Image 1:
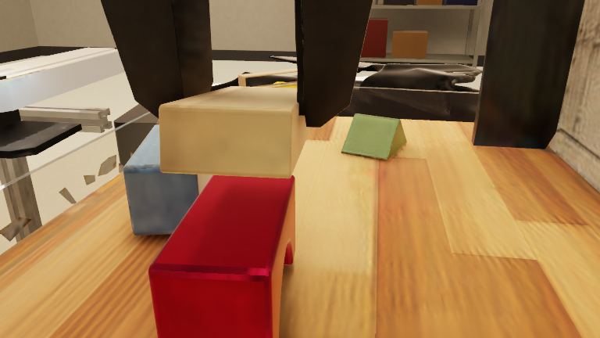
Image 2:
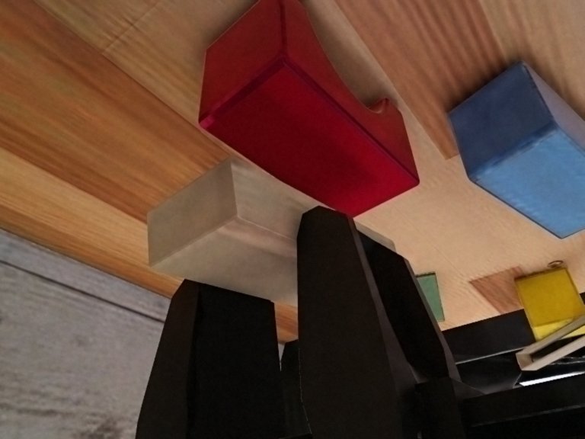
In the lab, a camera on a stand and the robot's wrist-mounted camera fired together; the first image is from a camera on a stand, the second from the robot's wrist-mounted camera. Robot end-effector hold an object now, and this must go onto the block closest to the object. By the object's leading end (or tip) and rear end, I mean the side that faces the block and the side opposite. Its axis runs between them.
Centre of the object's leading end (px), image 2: (286,227)
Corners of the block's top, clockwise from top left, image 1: (213,170), (296,172), (271,274), (144,267)
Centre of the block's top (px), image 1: (235,210)
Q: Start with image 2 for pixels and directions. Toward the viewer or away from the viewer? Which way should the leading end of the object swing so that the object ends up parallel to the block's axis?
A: Away
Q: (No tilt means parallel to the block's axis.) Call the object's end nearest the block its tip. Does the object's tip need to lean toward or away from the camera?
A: It needs to lean away from the camera.
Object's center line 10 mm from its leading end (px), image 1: (253,107)
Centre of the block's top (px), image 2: (319,159)
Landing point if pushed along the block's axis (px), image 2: (283,159)
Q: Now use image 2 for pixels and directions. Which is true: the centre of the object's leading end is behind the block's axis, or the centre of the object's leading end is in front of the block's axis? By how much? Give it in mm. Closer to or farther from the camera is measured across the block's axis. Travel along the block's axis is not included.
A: 0.9 mm in front
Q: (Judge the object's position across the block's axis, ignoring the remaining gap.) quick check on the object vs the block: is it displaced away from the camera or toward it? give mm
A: toward the camera, 0.9 mm
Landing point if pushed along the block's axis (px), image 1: (256,222)
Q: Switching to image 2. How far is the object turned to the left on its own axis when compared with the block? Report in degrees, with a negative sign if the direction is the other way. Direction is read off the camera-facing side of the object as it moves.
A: 0
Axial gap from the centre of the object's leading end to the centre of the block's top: 21.7 mm
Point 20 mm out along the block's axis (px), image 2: (326,220)
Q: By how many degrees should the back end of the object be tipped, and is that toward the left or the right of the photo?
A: 4°, toward the left.
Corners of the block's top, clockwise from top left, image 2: (194,127), (284,54), (423,185), (342,226)
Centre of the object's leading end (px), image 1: (253,146)
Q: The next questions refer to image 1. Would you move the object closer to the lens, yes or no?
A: No
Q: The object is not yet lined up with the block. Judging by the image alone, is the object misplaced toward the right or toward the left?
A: Toward the right
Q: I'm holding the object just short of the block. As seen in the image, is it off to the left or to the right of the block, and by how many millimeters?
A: To the right, 5.6 mm
